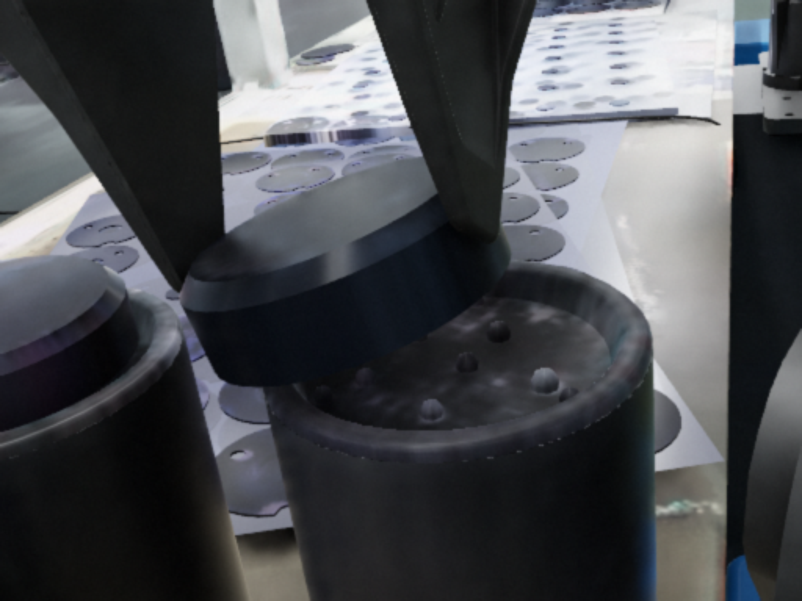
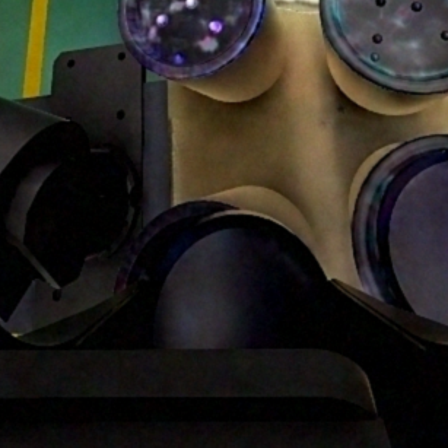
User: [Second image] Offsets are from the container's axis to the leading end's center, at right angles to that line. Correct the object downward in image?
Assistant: Yes

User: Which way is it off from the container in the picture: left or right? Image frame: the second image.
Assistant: Right

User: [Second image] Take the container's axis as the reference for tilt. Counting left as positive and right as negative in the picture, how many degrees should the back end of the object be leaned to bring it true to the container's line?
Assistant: 14°

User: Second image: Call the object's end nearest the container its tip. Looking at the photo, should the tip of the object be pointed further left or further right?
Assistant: It should be pointed further right.
